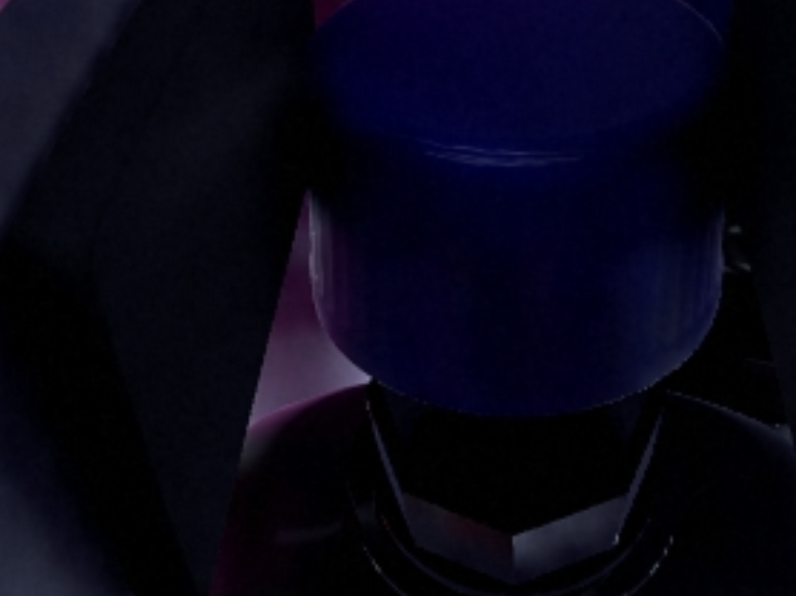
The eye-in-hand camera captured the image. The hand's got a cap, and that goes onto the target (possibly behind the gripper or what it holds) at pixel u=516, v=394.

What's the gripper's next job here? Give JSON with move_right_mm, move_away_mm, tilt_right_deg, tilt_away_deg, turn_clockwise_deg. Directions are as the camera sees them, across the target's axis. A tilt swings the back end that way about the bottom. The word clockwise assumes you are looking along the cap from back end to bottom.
{"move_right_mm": 0.0, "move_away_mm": -3.9, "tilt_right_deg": 0, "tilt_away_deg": -21, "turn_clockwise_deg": 0}

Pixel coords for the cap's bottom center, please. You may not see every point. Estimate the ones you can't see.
(516, 278)

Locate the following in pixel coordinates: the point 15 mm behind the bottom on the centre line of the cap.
(516, 94)

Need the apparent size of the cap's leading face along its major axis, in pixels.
407 px

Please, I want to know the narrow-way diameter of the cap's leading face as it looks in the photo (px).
247 px

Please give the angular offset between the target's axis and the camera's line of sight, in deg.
24.6°

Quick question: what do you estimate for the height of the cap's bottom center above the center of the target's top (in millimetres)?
12 mm

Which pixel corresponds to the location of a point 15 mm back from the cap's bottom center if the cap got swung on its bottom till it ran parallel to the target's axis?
(516, 153)

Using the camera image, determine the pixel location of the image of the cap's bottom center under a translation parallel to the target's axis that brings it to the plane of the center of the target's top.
(516, 350)

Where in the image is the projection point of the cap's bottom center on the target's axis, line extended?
(516, 325)
